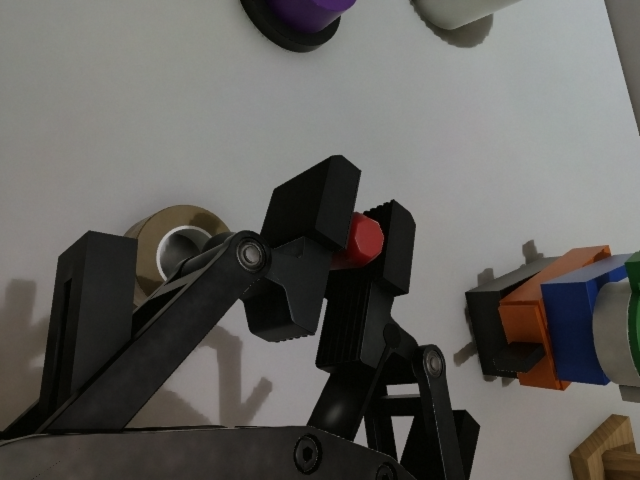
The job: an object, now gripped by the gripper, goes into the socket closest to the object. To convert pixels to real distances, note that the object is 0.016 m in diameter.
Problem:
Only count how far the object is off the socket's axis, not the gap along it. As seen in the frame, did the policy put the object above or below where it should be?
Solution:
Below
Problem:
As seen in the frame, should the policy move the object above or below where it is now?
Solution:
Above
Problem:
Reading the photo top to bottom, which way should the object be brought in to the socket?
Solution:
Toward the top
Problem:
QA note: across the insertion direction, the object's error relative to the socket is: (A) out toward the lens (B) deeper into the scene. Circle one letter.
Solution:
B
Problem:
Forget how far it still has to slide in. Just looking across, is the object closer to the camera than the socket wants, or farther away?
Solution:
farther away
